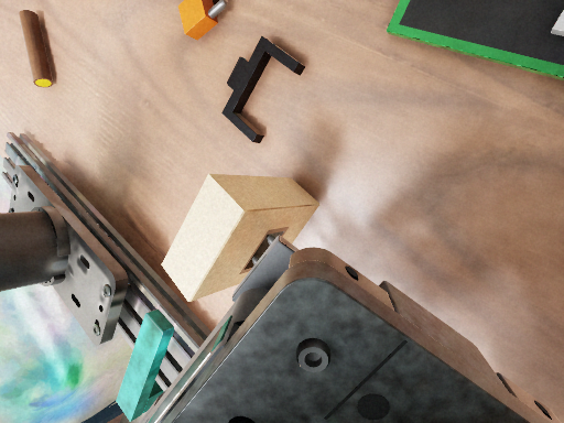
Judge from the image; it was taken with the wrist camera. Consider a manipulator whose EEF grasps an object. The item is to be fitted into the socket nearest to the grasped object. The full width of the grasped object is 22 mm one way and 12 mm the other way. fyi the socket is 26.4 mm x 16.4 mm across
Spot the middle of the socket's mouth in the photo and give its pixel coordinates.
(264, 250)

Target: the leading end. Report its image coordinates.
(261, 247)

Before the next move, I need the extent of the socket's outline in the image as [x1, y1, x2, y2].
[243, 230, 285, 270]

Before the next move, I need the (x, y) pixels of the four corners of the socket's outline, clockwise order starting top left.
(267, 234), (285, 230), (261, 264), (243, 270)

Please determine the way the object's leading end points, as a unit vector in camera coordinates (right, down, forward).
[-0.65, -0.63, 0.43]

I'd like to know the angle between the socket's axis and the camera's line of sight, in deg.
69 degrees

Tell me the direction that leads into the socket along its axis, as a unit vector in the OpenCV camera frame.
[-0.66, -0.64, 0.40]

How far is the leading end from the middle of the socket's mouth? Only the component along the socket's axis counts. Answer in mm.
1.3 mm

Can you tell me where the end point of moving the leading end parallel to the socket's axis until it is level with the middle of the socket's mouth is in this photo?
(260, 245)

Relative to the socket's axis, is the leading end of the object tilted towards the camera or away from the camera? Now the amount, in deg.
away, 2 degrees

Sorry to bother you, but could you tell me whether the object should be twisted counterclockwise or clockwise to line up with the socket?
Counterclockwise

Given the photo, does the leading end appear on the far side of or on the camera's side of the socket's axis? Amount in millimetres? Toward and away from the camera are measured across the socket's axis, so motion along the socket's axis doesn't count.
camera's side, 9.3 mm
